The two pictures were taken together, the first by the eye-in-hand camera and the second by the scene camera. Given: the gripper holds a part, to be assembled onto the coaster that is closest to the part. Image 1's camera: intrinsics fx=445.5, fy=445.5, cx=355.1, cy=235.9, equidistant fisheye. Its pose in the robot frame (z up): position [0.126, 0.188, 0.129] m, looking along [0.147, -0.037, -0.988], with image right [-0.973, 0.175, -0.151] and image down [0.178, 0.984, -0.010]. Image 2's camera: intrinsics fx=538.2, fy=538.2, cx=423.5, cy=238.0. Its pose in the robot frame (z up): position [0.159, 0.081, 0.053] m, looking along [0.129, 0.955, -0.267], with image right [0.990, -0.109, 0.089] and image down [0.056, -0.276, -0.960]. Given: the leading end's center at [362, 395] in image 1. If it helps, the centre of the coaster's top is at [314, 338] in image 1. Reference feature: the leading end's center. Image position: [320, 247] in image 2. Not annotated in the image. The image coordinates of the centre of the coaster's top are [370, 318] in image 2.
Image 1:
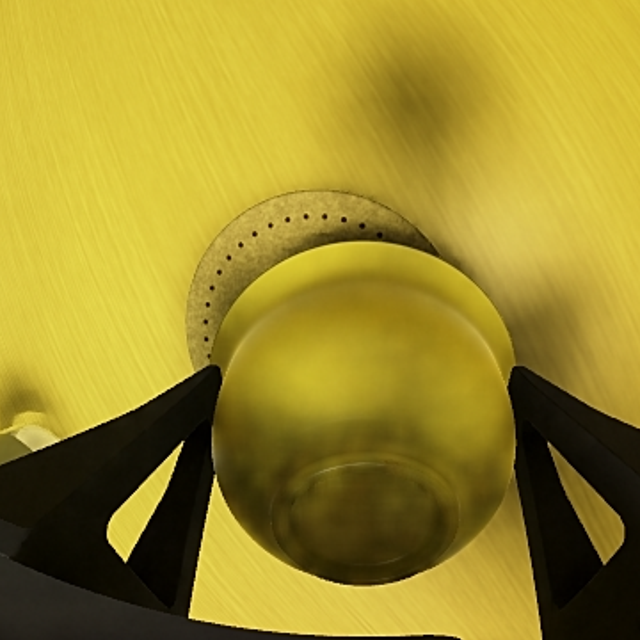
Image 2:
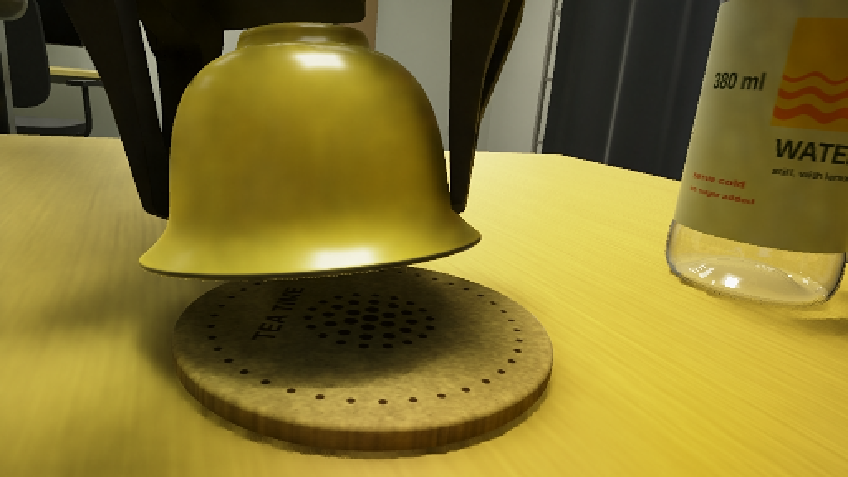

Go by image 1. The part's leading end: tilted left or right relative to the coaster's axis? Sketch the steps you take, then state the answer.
Leading end at [362, 395]
50 mm back along its center line: [362, 507]
If it were straight, that would be at [325, 483]
The difference has a component of 35.9 px right
At about 5.32 px/mm, that's 35.9 / 5.32 = 6.7 mm
Its rear end leans asin(6.7 / 50) = 8° that way, so its leading end points left
Answer: left
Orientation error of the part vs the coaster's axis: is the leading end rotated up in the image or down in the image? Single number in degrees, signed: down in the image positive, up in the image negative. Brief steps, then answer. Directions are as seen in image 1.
Leading end at [362, 395]
50 mm back along its center line: [362, 507]
If it were straight, that would be at [325, 483]
The difference has a component of 23.7 px down in the image
At about 4.28 px/mm, that's 23.7 / 4.28 = 5.5 mm
Its rear end leans asin(5.5 / 50) = 6° that way, so its leading end points up in the image
Answer: -6
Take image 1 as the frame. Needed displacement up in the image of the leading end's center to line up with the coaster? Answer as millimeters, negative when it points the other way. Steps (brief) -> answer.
Leading end at [362, 395], coaster at [314, 338]
Gap along the axis ≈ 13.8 mm
Pushed straight on, it lands at [368, 381]
Its miss has a component of 40.6 px down in the image
Scale that way ≈ 3.0 px/mm
Offset = 40.6 / 3.0 = 13.5 mm
Answer: 13.5
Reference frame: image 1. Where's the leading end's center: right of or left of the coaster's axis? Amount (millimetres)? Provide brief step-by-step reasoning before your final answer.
Leading end at [362, 395], coaster at [314, 338]
Gap along the axis ≈ 13.8 mm
Pushed straight on, it lands at [368, 381]
Its miss has a component of 54.2 px right
Scale that way ≈ 3.1 px/mm
Offset = 54.2 / 3.1 = 17.5 mm
Answer: right, 17.5 mm
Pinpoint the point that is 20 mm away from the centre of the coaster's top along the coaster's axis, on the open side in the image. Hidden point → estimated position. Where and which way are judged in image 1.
[297, 353]
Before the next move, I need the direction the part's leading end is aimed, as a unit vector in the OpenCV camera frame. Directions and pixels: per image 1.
[0.02, -0.10, 0.99]
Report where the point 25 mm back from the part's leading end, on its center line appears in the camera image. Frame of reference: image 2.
[313, 157]
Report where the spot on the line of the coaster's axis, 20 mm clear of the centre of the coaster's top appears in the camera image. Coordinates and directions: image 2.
[375, 245]
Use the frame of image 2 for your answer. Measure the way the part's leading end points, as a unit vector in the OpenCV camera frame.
[0.04, 0.99, 0.15]
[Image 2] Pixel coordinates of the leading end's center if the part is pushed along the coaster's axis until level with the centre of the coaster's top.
[318, 292]
